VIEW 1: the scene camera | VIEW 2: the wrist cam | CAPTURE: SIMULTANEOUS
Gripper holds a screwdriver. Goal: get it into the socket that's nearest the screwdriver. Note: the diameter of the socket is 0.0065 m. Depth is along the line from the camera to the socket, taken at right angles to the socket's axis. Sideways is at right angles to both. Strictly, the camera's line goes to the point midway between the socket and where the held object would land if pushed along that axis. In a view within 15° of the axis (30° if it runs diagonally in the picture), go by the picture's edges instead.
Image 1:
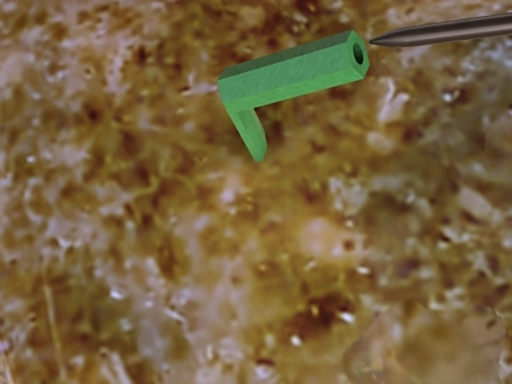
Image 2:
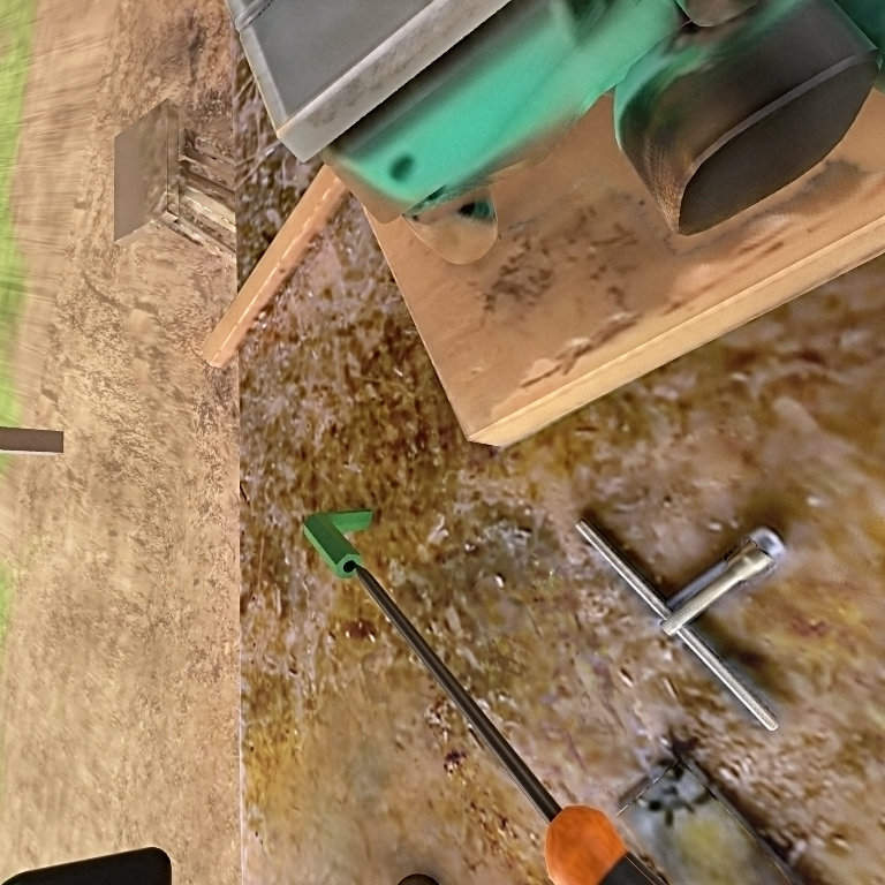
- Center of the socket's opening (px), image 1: (358, 53)
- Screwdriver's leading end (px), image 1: (369, 42)
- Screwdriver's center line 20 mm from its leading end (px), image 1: (437, 33)
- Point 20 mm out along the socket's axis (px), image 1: (422, 35)
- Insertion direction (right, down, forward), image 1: [-0.82, 0.16, 0.55]
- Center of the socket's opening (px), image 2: (349, 566)
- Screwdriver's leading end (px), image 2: (355, 564)
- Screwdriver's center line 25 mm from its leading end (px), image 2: (382, 598)
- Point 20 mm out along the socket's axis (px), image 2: (368, 588)
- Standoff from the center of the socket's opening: 4 mm
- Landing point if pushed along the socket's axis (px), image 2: (352, 560)
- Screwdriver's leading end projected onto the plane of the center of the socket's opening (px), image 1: (358, 45)

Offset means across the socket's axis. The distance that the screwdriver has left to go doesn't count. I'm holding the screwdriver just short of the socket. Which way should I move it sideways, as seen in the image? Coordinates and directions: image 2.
Left.

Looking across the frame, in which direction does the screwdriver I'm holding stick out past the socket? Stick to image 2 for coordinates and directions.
To the right.

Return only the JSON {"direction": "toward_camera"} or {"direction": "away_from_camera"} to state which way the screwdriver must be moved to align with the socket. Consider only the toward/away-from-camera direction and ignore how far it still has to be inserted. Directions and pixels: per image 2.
{"direction": "away_from_camera"}

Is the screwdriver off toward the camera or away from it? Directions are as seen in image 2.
toward

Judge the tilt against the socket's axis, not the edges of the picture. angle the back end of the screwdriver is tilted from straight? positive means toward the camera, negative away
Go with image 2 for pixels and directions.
-8°

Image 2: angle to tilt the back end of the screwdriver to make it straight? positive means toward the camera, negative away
+8°

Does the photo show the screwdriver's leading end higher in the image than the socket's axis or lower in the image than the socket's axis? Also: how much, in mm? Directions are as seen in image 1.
Higher, 2 mm
